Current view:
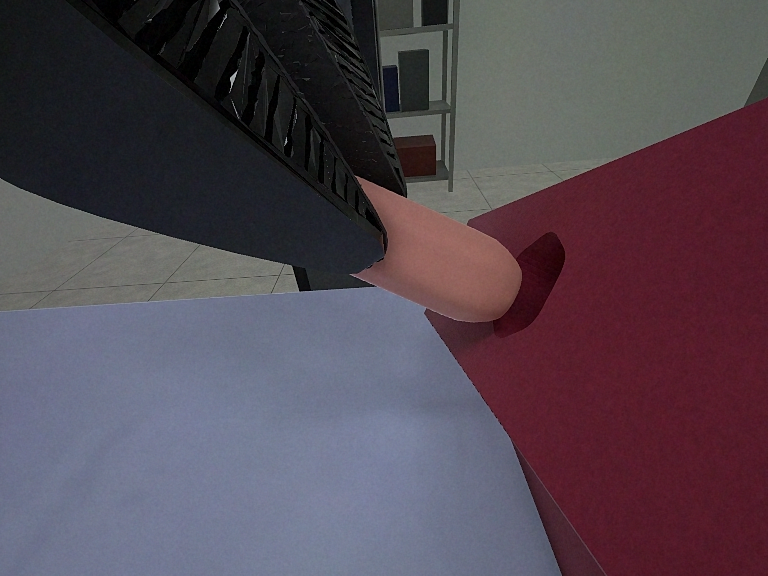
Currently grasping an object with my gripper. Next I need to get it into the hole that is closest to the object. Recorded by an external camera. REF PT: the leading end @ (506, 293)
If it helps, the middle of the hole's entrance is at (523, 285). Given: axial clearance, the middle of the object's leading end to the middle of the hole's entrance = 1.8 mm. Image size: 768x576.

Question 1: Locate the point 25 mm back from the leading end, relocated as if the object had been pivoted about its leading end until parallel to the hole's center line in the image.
(408, 248)
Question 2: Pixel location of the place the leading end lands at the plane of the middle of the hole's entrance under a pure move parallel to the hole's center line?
(513, 297)
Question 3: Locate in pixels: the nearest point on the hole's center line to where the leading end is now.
(516, 282)
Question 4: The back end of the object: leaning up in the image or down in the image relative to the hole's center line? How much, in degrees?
Down, 1.2°
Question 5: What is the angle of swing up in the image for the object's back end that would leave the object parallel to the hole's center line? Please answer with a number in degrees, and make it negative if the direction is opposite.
1.2
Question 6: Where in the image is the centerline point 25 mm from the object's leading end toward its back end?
(408, 250)
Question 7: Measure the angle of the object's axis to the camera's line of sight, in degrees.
69.0°
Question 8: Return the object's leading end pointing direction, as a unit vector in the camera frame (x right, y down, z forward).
[0.92, 0.40, 0.04]
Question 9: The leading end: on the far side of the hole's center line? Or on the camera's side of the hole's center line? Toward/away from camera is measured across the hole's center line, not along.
Far side
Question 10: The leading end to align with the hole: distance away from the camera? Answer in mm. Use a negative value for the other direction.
-1.9
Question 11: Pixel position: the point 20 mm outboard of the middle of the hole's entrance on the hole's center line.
(443, 247)
